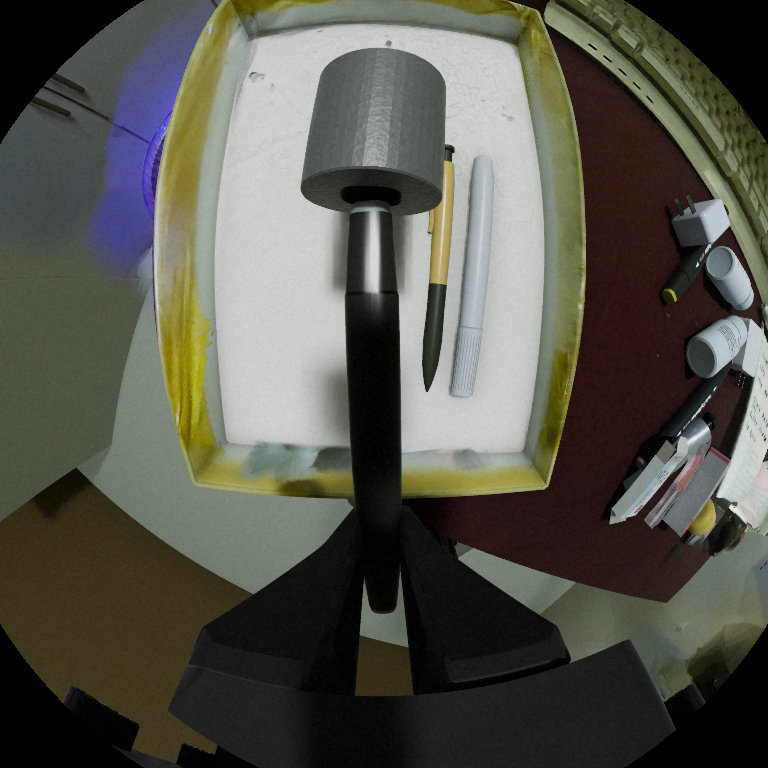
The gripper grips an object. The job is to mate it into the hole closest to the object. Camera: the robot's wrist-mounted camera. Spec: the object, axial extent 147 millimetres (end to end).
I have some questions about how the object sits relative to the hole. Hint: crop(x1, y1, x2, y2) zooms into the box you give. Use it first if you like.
crop(240, 110, 520, 390)
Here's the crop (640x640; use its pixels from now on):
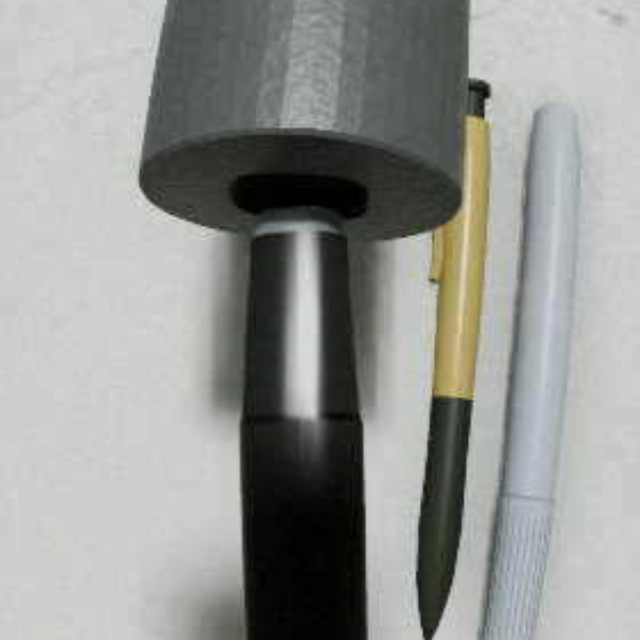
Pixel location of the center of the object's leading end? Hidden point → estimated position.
(298, 219)
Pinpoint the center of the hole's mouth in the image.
(299, 198)
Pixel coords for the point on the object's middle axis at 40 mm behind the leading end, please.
(305, 541)
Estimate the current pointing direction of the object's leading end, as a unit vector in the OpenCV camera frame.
[-0.02, -0.97, -0.23]
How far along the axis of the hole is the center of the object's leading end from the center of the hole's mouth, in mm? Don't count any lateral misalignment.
2 mm
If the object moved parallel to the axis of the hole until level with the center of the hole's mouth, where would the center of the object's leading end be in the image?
(300, 202)
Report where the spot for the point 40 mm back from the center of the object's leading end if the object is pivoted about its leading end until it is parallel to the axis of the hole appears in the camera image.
(274, 540)
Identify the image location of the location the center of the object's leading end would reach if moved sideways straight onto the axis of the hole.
(297, 215)
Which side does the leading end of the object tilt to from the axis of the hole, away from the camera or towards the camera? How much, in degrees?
away, 1.3°
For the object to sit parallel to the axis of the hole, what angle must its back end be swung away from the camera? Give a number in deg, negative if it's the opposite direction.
1.3
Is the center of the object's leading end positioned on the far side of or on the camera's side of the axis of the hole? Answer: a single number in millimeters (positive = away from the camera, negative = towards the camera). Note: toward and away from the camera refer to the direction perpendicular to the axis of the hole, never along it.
2
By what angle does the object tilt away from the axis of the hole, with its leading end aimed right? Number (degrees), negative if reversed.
-5.5
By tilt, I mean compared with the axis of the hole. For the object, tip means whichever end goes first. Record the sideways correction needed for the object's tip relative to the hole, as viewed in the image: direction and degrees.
Right, 5.5°
